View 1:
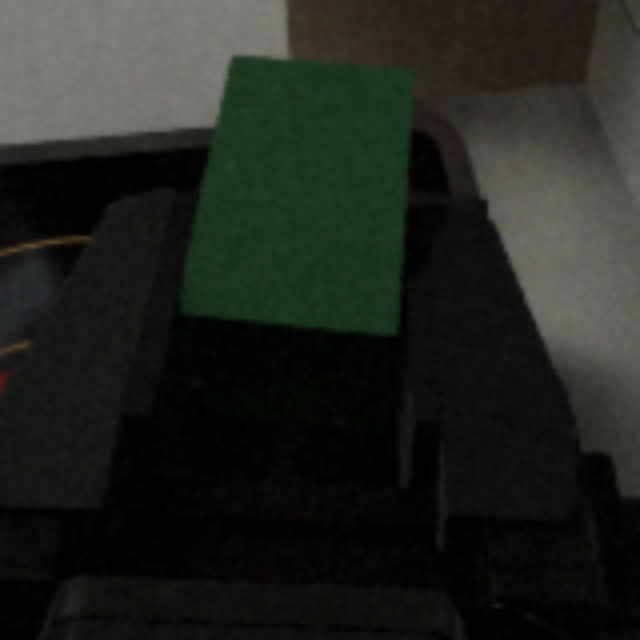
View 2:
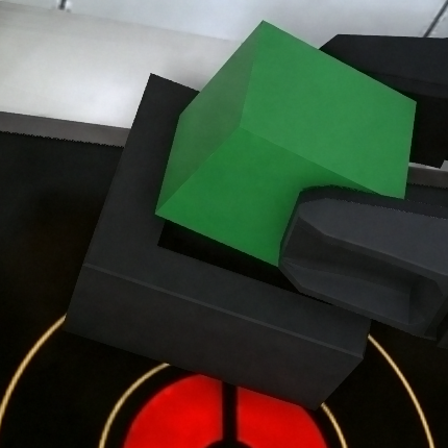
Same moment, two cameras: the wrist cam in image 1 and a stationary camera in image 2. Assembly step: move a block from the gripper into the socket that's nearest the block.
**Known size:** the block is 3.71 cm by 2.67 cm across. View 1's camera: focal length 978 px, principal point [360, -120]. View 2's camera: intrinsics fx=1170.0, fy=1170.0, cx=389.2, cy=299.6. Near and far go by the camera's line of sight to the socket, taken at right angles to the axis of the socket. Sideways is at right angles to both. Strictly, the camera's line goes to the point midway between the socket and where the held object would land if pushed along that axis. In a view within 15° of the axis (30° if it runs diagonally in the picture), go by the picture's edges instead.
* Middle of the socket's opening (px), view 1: [302, 349]
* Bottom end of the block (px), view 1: [313, 296]
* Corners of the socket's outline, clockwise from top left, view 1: [239, 229], [411, 250], [381, 502], [168, 469]
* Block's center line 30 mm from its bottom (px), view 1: [307, 210]
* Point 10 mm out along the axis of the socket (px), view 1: [300, 311]
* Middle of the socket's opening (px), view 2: [262, 219]
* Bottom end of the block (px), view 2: [243, 197]
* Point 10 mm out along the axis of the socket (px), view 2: [274, 198]
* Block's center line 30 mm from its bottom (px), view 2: [311, 133]
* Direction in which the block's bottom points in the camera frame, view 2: [-0.56, 0.37, 0.75]
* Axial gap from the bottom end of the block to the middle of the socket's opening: 4.9 mm
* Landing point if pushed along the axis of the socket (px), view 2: [237, 208]
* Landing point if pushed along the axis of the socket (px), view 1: [313, 315]

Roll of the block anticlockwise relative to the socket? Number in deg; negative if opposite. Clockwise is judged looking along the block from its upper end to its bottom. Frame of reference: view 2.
3

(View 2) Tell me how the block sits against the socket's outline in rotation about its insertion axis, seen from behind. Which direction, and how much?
Counterclockwise, 3 degrees

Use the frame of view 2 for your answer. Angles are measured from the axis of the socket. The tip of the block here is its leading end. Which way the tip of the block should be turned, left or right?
It should be turned to the right.

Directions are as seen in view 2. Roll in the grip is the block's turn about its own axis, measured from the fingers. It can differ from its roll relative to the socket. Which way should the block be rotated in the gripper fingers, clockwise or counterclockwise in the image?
Counterclockwise

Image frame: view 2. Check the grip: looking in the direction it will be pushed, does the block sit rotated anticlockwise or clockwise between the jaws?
It sits rotated clockwise between the jaws.

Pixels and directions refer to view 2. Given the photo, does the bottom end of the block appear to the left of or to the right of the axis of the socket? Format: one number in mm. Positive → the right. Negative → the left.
-6.1

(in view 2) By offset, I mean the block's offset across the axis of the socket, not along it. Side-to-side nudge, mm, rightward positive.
6.1 mm

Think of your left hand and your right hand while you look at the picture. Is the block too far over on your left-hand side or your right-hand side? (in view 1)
It's too far over on the right-hand side.

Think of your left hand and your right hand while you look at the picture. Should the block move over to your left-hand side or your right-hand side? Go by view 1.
It should move over to the left-hand side.

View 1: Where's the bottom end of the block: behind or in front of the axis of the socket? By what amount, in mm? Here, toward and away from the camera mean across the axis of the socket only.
Behind, 5.7 mm

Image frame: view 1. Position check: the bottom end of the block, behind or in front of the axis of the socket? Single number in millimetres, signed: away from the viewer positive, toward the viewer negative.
5.7
